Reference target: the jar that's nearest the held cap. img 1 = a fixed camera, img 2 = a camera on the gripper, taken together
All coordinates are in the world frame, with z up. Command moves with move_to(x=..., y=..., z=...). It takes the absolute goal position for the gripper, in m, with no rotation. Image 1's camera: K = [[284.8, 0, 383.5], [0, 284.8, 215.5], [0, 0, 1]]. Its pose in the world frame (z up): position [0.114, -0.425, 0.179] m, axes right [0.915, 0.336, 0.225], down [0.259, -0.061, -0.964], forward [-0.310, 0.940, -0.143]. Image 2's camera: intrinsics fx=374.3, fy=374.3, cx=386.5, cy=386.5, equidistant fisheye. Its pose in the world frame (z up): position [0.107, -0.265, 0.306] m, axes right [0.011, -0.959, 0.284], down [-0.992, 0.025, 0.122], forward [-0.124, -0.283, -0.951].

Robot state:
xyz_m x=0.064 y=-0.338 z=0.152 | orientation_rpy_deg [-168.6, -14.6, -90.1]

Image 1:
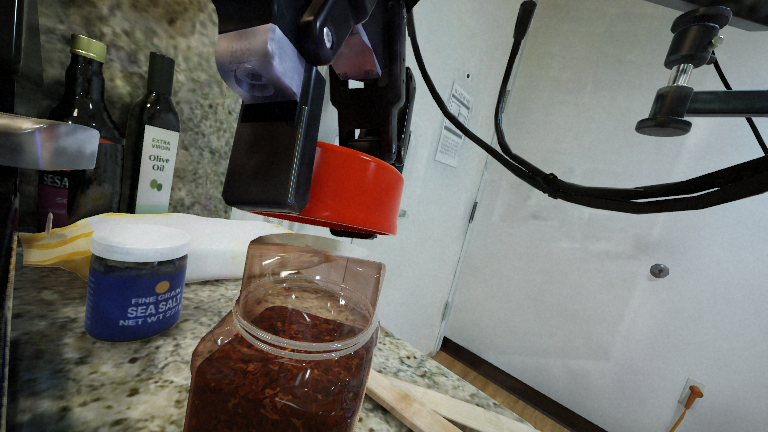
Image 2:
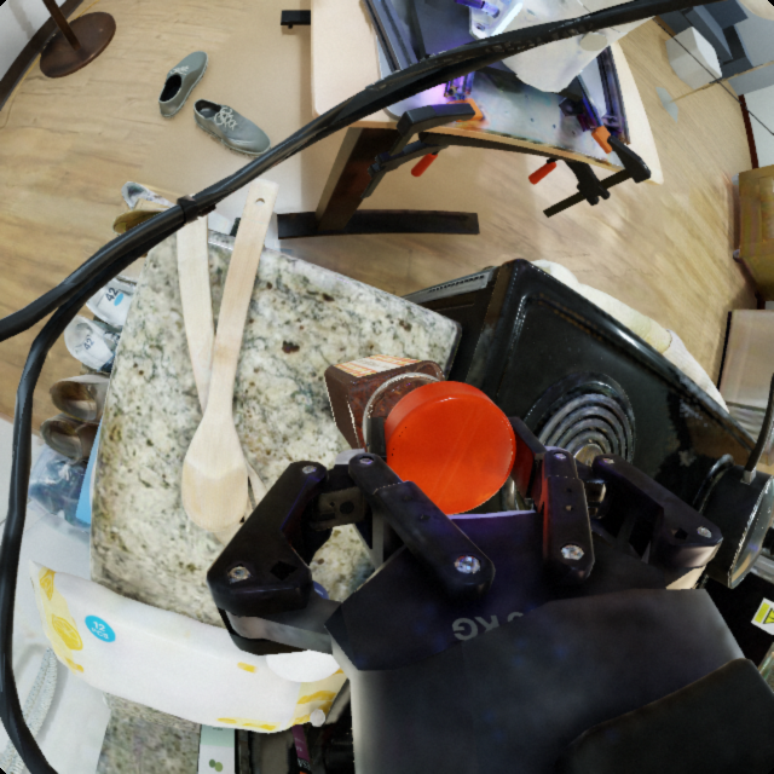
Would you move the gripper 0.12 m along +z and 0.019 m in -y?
move_to(x=0.064, y=-0.357, z=0.272)
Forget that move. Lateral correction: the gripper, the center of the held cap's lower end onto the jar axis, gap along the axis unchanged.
move_to(x=0.065, y=-0.335, z=0.152)
